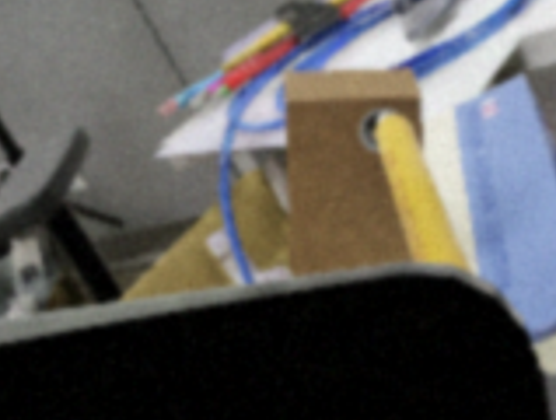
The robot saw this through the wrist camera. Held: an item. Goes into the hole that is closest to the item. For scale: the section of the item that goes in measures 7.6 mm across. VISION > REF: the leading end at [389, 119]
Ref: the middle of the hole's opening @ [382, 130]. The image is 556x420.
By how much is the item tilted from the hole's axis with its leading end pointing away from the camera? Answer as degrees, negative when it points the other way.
+1
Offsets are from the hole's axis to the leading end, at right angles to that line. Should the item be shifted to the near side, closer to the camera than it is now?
No
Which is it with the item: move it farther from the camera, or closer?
Move it farther from the camera, 7 mm.
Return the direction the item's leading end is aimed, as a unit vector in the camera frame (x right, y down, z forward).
[-0.08, -0.27, 0.96]
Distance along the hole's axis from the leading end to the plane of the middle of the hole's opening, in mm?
Hard to tell at this size: about 0 to 26 mm. A closer look would settle it.
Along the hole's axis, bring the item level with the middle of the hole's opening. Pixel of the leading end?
[383, 99]
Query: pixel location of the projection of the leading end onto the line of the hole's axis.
[388, 151]
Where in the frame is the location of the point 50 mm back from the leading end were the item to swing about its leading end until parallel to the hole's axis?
[410, 192]
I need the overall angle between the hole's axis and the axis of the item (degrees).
2°
